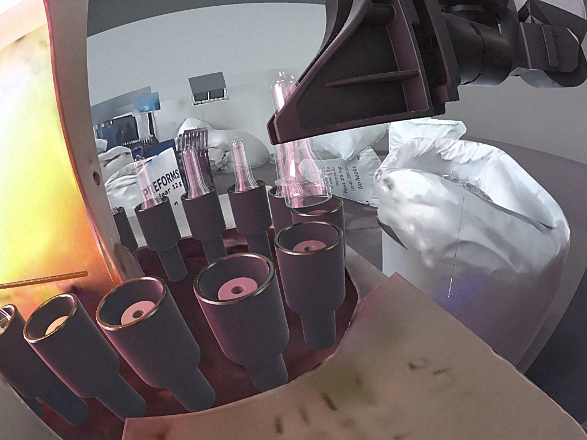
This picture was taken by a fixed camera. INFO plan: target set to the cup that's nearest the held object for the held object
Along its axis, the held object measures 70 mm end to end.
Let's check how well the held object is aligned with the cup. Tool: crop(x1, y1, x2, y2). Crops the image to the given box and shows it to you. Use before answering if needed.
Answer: crop(150, 30, 430, 310)
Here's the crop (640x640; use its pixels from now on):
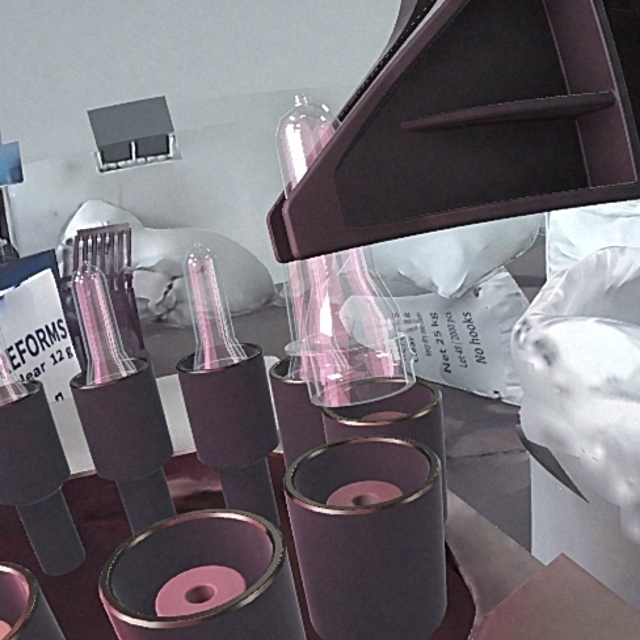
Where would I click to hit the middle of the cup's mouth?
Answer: [361, 468]
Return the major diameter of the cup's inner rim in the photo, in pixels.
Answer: 139 px
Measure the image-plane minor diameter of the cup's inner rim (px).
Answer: 65 px
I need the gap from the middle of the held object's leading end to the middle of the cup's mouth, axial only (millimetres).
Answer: 19.5 mm
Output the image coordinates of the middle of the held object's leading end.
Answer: [362, 389]
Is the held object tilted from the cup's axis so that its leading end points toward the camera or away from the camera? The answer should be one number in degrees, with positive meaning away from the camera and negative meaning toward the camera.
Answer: -7
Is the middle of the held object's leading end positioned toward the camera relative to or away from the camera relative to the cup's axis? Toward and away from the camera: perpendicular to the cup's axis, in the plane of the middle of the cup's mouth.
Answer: away
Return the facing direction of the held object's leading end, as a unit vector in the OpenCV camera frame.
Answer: [0.20, 0.93, 0.30]
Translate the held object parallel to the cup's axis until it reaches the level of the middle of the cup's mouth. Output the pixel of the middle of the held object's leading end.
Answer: [371, 462]
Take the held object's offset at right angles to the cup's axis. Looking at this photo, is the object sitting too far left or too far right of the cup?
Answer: It's sitting too far right.
